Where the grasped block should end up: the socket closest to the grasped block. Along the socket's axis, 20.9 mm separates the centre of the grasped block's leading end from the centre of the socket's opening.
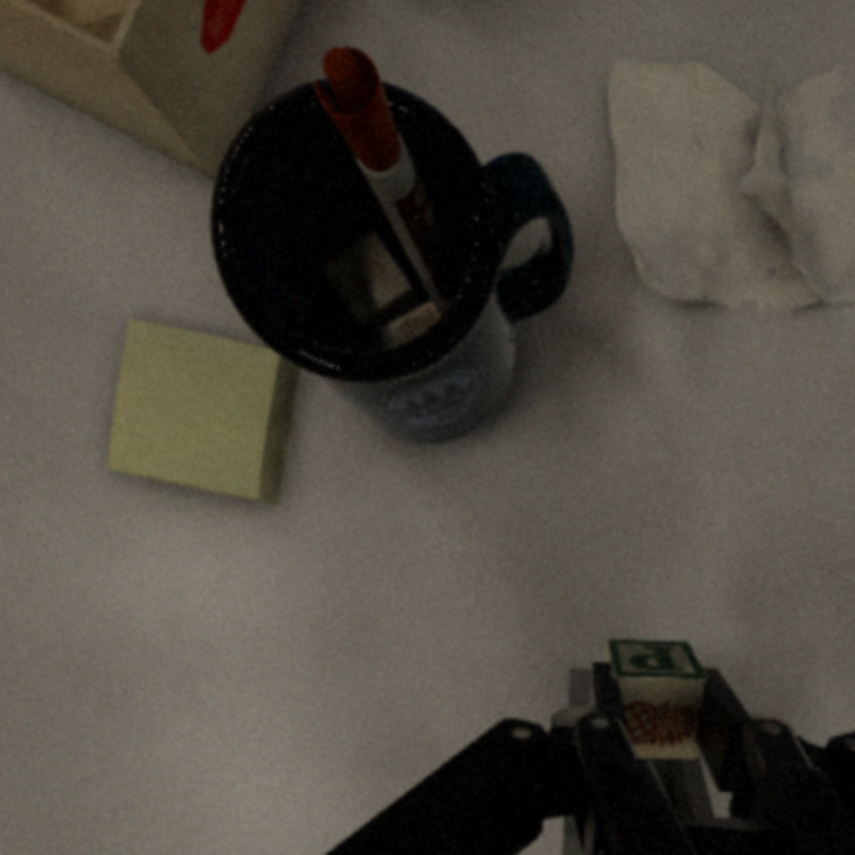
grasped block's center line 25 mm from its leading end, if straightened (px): (653, 674)
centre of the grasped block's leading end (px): (645, 734)
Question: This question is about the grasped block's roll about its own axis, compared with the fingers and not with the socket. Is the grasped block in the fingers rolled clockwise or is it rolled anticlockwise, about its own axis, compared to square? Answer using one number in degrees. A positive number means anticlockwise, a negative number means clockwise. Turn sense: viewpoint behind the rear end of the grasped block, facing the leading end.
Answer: 0
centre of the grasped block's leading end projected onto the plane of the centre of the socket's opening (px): (639, 778)
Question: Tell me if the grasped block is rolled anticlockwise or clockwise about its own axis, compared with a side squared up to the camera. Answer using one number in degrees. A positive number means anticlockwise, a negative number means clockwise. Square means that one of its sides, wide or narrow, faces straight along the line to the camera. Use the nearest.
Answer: 11
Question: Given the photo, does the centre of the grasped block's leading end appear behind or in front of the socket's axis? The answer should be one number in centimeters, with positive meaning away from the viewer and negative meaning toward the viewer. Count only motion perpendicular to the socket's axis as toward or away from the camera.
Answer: 0.1
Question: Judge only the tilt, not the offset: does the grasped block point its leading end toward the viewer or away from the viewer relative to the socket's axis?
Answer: toward
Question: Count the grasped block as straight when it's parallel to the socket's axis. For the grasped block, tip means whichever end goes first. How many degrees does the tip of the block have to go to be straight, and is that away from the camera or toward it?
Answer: 8°, away from the camera
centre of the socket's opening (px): (640, 780)
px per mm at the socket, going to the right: 2.8
